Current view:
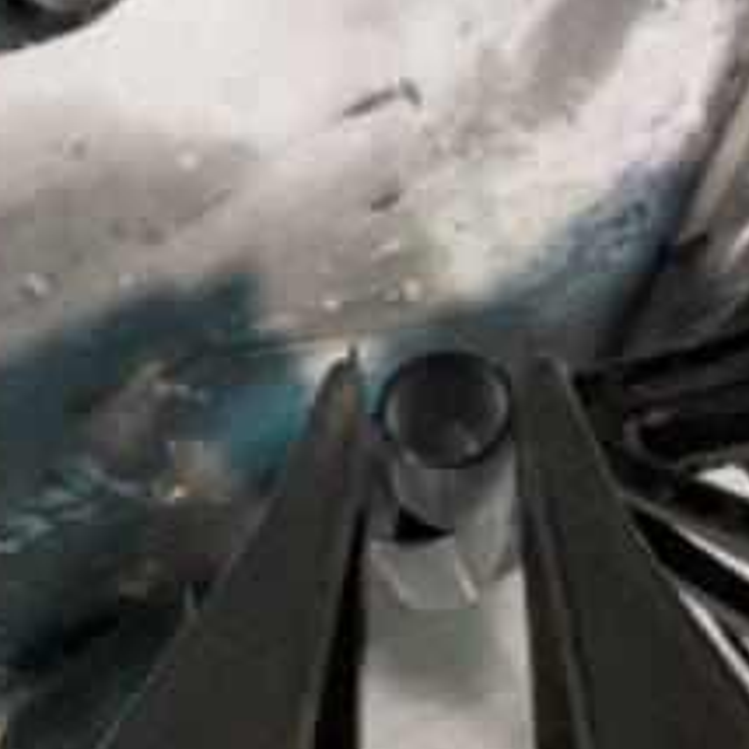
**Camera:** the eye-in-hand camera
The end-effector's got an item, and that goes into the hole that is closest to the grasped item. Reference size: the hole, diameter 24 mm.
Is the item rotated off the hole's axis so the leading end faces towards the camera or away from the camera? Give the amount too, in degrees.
1.4 degrees towards
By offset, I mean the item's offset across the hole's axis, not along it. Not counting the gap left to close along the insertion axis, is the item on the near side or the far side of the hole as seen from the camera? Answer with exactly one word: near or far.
near
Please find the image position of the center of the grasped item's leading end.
[453, 472]
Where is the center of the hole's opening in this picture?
[412, 472]
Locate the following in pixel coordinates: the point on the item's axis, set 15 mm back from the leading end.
[449, 433]
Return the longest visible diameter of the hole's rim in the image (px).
142
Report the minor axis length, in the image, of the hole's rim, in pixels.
130
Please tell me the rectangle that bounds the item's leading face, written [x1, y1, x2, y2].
[393, 418, 514, 529]
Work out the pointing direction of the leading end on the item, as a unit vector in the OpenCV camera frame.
[0.09, 0.55, 0.83]
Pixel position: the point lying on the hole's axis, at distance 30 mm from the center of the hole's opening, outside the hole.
[382, 403]
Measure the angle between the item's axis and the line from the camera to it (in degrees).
22.7
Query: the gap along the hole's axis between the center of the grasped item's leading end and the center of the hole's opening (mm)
12.7
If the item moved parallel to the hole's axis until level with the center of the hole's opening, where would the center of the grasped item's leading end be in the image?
[461, 498]
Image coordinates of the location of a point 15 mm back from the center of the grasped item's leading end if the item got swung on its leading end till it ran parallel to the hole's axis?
[442, 437]
